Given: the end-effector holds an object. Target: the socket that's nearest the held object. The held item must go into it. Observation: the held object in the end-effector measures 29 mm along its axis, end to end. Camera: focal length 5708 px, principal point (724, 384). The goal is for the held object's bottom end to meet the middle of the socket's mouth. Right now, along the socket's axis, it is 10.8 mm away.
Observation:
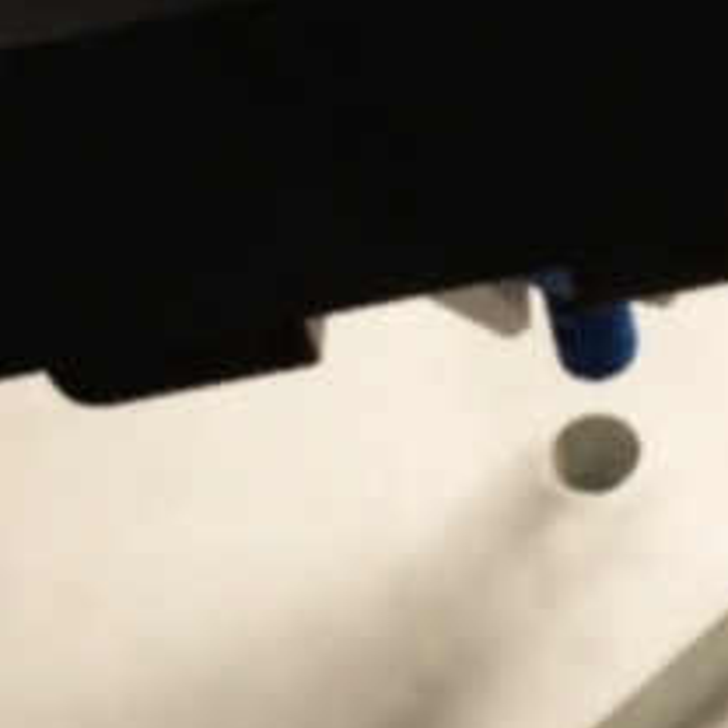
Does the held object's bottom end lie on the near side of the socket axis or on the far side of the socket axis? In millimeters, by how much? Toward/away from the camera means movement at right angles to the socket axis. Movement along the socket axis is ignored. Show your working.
Lower end at (598, 347), socket at (594, 453)
Gap along the axis ≈ 10.8 mm
Pushed straight in, it lands at (612, 404)
Its miss has a component of 42.9 px to the far side
Scale that way ≈ 8.55 px/mm
Offset = 42.9 / 8.55 = 5.0 mm
=> Far side, 5.0 mm
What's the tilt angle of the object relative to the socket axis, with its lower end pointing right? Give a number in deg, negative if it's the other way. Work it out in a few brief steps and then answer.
Lower end at (598, 347)
10 mm back along its center line: (585, 296)
If it were straight, that would be at (584, 294)
The difference has a component of 1.3 px right
At about 10.34 px/mm, that's 1.3 / 10.34 = 0.1 mm
Its top leans asin(0.1 / 10) = 1° that way, so its lower end points left
=> -1
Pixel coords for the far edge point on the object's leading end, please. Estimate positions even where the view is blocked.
(588, 313)
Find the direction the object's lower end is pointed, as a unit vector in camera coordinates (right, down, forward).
[0.10, 0.49, 0.86]
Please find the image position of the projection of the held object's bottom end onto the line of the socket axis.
(579, 397)
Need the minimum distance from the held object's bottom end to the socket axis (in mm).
5.8 mm
